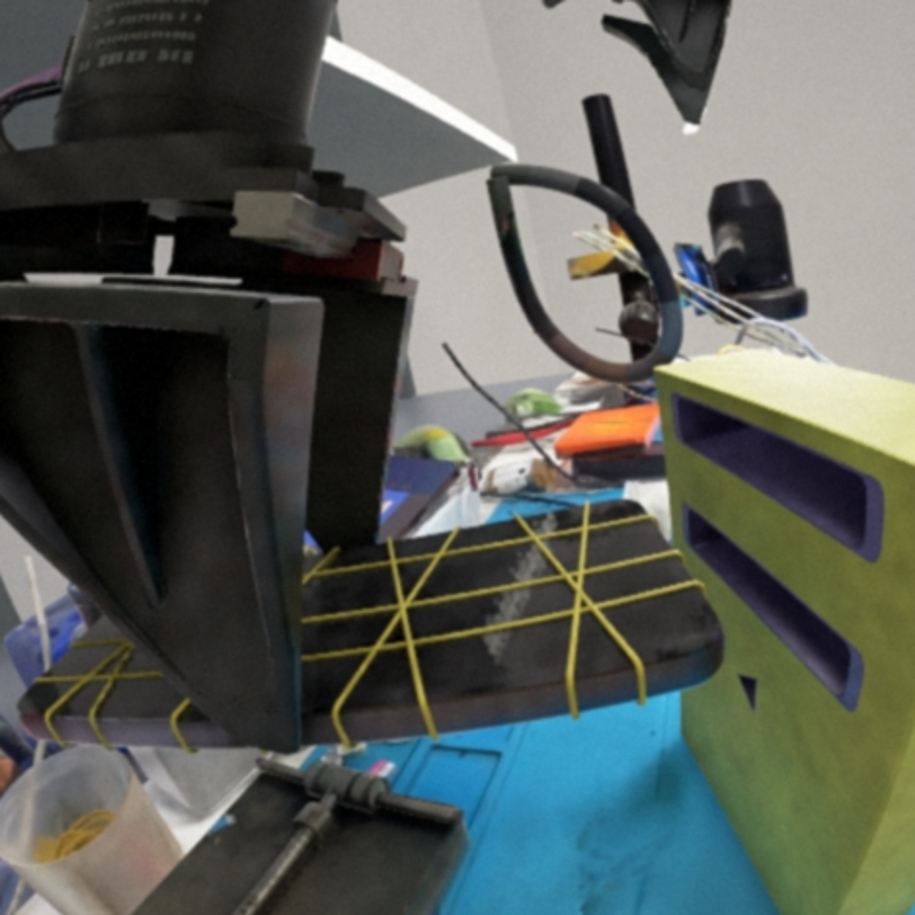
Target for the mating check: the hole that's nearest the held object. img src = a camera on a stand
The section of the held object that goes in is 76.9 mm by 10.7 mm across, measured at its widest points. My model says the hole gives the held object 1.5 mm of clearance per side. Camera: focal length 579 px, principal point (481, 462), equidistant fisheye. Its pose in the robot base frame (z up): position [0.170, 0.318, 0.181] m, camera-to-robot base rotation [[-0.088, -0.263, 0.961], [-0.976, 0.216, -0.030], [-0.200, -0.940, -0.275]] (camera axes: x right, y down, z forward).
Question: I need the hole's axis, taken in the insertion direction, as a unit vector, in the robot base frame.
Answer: [0.00, -1.00, 0.00]

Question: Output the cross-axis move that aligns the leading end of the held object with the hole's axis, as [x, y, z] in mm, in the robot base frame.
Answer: [-0.2, 0.0, -11.4]

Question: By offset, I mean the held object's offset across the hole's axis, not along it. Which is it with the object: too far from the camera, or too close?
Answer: Too close to the camera, 6 mm.

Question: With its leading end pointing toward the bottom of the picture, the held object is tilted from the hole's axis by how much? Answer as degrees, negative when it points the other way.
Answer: 2.8

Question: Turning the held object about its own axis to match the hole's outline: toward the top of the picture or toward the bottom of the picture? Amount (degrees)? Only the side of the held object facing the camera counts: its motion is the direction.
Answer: down, 0.3°

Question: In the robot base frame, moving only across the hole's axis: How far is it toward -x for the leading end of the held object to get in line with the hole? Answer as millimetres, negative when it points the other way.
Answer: 0

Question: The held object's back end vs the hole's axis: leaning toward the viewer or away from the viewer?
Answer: away

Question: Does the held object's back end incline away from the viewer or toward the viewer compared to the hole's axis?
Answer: away

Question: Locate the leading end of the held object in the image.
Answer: (681, 564)

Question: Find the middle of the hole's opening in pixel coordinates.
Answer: (753, 585)

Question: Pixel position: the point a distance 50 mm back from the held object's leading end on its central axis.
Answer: (464, 608)

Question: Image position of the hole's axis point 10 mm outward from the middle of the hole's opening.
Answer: (717, 596)

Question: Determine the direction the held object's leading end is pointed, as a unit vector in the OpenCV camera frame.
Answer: [0.98, -0.19, -0.06]

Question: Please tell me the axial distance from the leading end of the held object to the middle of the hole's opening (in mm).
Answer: 19 mm

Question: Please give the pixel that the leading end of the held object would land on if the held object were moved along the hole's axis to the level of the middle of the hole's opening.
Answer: (752, 543)

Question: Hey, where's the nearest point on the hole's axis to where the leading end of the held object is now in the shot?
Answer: (684, 606)

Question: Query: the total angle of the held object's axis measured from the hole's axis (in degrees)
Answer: 5.6°
